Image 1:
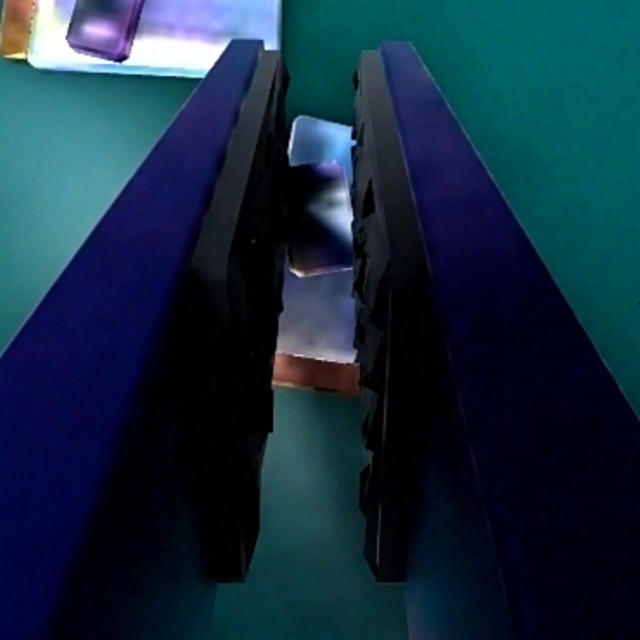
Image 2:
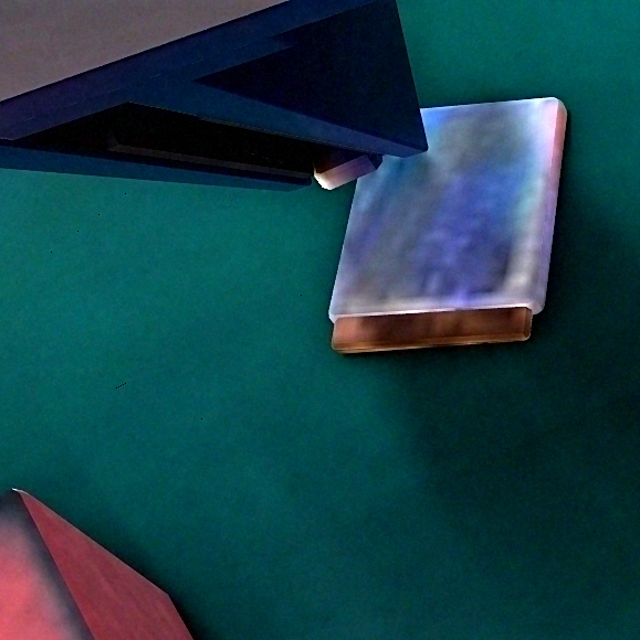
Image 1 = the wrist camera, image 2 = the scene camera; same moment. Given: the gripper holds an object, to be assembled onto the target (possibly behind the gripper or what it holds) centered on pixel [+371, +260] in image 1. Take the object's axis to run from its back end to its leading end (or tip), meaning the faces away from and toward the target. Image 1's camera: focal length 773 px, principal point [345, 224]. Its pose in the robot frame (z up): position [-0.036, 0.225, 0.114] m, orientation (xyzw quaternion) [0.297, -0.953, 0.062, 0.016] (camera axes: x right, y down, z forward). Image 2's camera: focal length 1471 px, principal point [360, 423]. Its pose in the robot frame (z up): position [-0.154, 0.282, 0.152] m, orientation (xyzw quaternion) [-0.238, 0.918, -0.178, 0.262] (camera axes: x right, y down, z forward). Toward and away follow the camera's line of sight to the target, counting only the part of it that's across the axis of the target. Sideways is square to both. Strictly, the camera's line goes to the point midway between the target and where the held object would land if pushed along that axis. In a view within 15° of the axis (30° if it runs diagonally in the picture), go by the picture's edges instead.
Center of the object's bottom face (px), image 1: [318, 219]
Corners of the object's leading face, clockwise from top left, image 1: [276, 172], [343, 162], [360, 267], [292, 278]
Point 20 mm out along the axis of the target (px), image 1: [389, 249]
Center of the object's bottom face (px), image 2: [347, 142]
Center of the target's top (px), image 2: [442, 211]
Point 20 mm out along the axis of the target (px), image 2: [385, 119]
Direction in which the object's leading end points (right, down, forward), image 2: [0.43, 0.47, 0.77]
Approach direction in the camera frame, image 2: [0.40, 0.45, 0.80]
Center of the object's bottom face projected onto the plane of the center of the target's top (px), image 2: [386, 200]
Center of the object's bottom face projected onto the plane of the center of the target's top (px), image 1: [315, 230]

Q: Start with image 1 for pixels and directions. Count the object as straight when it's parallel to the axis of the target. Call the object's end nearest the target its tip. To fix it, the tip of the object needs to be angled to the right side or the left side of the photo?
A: It needs to be angled to the left side.

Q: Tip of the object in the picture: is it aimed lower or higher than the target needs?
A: lower

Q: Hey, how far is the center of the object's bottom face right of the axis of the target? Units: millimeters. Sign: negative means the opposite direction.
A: -8.2

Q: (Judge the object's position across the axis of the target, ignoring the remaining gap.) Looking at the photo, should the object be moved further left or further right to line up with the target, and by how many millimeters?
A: Further right, 8.2 mm

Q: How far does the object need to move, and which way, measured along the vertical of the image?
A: 4.3 mm toward the bottom

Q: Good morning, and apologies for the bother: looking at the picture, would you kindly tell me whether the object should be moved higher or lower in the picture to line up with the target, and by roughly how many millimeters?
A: Lower, by 4.3 mm

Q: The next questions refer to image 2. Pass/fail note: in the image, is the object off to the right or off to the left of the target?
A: Off to the left

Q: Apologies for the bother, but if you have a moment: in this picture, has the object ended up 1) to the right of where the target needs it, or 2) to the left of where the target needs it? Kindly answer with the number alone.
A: 2
